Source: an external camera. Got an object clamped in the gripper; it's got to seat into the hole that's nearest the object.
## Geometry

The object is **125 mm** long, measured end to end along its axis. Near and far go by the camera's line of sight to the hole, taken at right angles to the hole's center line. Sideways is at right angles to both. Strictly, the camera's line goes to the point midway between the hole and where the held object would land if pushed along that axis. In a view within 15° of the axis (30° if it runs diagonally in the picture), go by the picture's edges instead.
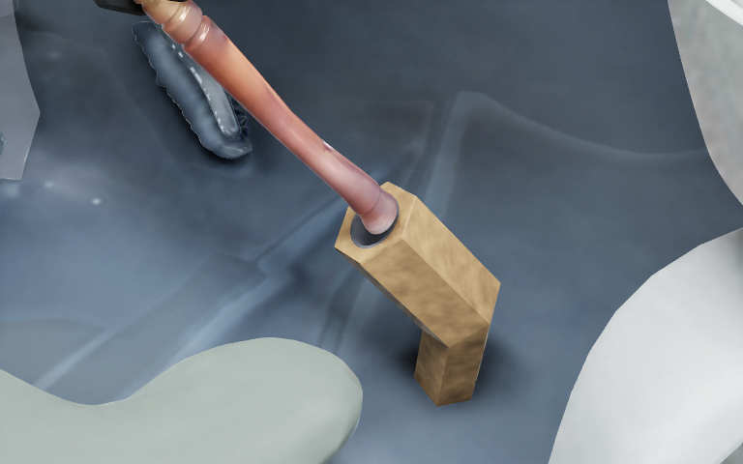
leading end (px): x=384, y=217
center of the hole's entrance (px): x=373, y=221
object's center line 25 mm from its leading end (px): x=321, y=157
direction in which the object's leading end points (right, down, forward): [0.58, 0.55, 0.60]
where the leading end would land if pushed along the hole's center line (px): x=390, y=223
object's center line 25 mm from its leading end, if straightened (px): x=322, y=156
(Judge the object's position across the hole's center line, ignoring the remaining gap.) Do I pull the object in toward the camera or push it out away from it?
Push it out away from the camera, 5.3 mm.
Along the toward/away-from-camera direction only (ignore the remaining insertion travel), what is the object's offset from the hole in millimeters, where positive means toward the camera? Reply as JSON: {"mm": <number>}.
{"mm": 5.3}
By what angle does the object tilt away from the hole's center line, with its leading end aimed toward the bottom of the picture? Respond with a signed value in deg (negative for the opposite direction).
0
